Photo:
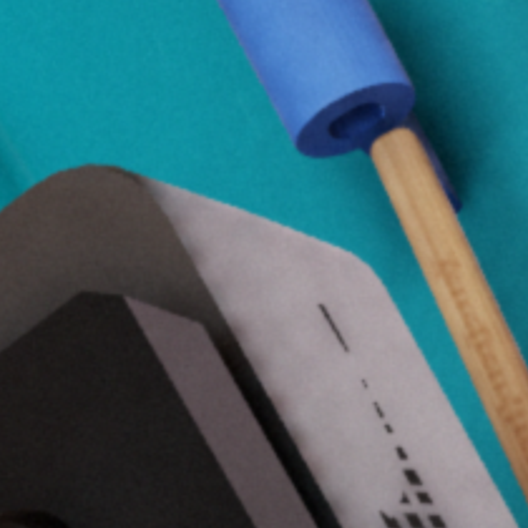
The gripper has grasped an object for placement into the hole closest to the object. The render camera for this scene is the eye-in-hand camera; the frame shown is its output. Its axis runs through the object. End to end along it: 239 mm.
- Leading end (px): (393, 144)
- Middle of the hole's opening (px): (356, 121)
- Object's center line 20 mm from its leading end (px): (446, 259)
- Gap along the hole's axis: 3 mm
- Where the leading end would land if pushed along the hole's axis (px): (382, 121)
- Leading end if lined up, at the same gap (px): (368, 143)
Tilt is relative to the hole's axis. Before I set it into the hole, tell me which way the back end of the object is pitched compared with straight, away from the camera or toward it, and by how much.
Toward the camera by 18°
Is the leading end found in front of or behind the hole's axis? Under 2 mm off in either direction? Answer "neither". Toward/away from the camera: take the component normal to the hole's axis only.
Behind
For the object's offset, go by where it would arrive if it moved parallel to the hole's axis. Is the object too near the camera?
No
